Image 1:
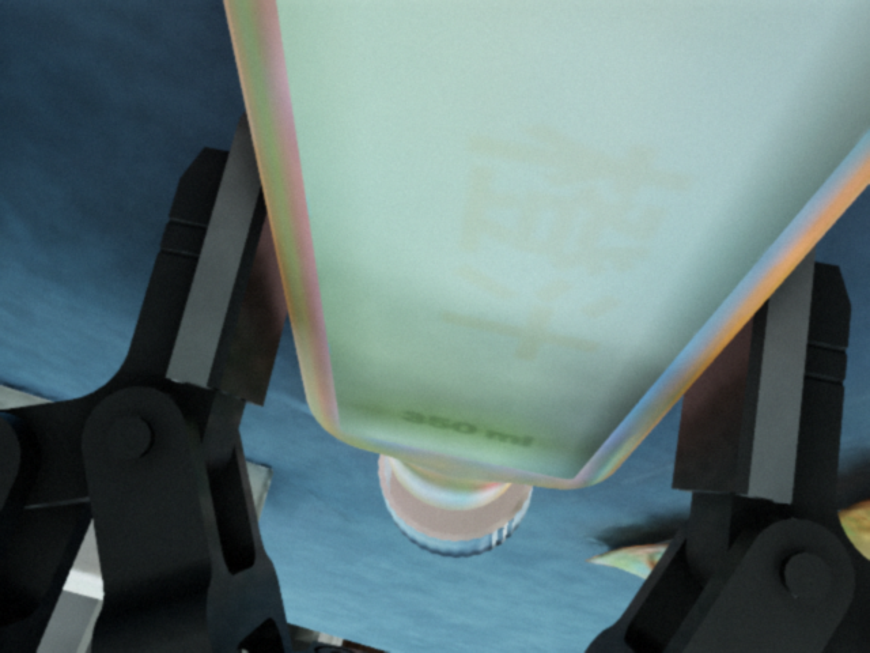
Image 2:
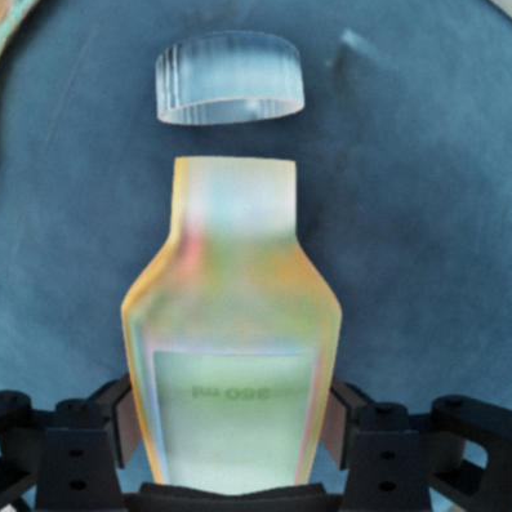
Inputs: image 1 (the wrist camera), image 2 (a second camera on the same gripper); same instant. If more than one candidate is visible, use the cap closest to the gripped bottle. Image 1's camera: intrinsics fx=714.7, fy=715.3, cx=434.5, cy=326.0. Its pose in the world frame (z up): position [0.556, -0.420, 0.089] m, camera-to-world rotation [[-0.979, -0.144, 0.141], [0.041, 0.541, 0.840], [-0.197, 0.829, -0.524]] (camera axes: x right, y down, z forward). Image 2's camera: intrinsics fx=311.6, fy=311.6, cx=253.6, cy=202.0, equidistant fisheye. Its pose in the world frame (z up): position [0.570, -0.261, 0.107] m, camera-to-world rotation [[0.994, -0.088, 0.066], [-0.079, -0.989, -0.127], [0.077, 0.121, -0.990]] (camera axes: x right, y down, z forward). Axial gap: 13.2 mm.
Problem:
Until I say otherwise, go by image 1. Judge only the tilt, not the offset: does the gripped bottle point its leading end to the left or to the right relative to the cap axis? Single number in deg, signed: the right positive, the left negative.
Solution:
-6

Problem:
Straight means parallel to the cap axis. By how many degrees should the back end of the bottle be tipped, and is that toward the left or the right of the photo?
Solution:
6°, toward the left.

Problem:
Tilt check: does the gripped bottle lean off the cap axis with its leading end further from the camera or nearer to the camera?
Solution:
Further

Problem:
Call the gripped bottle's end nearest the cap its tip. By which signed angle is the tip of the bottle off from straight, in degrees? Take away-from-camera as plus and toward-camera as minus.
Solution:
+3°
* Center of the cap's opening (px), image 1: (456, 462)
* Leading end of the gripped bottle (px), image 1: (454, 442)
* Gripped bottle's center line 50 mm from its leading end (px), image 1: (480, 343)
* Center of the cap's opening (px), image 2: (231, 113)
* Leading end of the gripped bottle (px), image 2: (235, 160)
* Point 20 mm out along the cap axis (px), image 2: (237, 184)
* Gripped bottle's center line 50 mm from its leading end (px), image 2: (231, 326)
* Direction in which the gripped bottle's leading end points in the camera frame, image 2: [0.04, -1.00, -0.09]
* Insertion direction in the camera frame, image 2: [-0.08, -0.99, -0.12]
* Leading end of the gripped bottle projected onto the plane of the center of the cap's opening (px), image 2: (231, 113)
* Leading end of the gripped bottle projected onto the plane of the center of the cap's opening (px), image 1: (455, 463)
